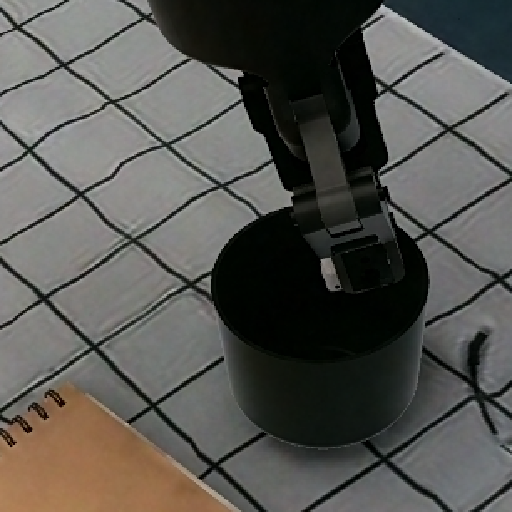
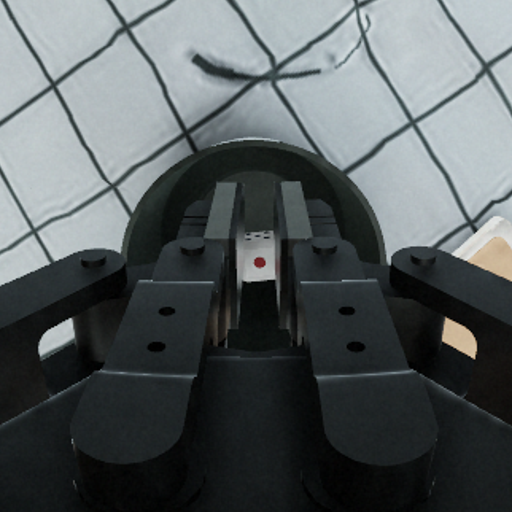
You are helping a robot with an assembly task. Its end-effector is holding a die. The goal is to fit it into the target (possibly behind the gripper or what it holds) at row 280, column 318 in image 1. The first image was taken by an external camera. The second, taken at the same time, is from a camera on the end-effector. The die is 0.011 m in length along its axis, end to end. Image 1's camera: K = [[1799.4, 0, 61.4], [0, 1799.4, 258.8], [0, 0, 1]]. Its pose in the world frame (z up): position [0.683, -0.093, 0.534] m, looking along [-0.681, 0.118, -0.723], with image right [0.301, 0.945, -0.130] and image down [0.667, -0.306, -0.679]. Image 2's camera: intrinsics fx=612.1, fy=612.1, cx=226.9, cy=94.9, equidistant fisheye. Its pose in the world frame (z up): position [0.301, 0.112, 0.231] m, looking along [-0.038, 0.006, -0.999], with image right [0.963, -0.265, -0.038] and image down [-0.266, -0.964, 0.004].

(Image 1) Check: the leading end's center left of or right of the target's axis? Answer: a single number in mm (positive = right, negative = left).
+7.4

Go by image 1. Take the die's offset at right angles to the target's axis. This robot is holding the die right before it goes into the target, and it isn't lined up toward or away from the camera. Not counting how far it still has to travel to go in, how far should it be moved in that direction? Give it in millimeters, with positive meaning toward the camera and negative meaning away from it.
-1.0 mm

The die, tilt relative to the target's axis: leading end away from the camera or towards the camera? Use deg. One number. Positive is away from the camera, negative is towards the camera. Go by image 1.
-0.9

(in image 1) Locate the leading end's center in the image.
[340, 280]

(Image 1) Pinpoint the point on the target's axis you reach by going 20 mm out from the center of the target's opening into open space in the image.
[317, 240]

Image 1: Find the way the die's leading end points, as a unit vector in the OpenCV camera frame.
[0.18, 0.69, 0.70]

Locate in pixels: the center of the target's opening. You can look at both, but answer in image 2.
[253, 273]

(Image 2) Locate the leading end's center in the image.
[260, 249]

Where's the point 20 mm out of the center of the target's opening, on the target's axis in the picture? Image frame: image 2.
[253, 297]

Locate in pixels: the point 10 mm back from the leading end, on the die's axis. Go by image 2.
[259, 261]

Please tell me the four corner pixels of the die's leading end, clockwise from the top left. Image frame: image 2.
[237, 232], [277, 228], [282, 266], [242, 270]

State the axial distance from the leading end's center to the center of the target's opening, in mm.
0.7 mm

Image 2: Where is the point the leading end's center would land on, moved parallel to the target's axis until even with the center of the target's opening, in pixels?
[260, 248]

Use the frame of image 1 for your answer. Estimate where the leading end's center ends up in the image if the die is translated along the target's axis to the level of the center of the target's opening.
[340, 281]

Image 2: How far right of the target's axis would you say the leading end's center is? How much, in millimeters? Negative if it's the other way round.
+2.1

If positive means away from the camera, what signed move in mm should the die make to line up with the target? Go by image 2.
+7.2 mm
